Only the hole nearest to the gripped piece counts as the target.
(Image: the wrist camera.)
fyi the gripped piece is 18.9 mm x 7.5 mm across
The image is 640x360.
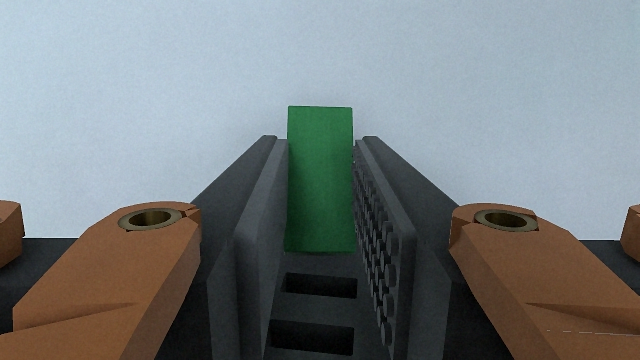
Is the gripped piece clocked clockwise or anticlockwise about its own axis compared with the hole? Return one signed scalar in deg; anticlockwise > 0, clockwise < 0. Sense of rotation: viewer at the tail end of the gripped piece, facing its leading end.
10

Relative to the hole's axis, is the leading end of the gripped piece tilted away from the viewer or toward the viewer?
Toward

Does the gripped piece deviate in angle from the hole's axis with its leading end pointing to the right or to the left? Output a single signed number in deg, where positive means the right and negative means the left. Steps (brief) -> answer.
Leading end at [319, 254]
30 mm back along its center line: [319, 150]
If it were straight, that would be at [320, 148]
The difference has a component of 1.3 px to the left
At about 3.78 px/mm, that's 1.3 / 3.78 = 0.3 mm
Its tail end leans asin(0.3 / 30) = 1° that way, so its leading end points to the right
Final answer: 1

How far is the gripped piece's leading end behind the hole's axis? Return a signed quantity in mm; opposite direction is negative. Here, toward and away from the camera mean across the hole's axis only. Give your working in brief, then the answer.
Leading end at [319, 254], hole at [319, 285]
Gap along the axis ≈ 5.5 mm
Pushed straight in, it lands at [319, 270]
Its miss has a component of 14.0 px away from the viewer
Scale that way ≈ 2.37 px/mm
Offset = 14.0 / 2.37 = 5.9 mm
Final answer: 5.9

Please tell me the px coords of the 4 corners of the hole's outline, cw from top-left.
[285, 272], [357, 278], [356, 299], [279, 291]

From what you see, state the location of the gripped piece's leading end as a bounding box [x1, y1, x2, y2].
[283, 252, 356, 256]

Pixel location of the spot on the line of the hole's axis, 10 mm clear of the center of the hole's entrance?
[320, 252]
